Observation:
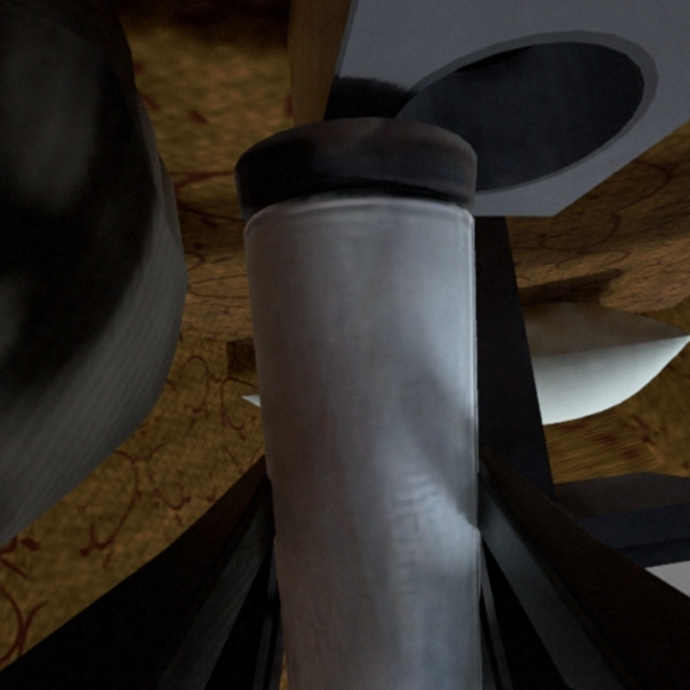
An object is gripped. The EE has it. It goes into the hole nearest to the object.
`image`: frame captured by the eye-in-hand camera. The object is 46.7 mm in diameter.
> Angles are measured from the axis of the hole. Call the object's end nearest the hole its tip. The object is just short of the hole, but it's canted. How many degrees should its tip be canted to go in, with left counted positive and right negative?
+3°

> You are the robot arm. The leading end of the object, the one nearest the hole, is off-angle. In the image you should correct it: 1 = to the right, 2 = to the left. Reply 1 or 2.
2

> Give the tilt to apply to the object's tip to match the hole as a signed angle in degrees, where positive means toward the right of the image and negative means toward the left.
-3°

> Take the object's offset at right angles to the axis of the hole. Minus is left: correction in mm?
30.0 mm

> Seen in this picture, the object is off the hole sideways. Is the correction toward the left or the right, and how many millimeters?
Toward the right, 30.0 mm

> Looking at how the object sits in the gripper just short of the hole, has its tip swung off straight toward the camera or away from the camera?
Its tip has swung 5° toward the camera.
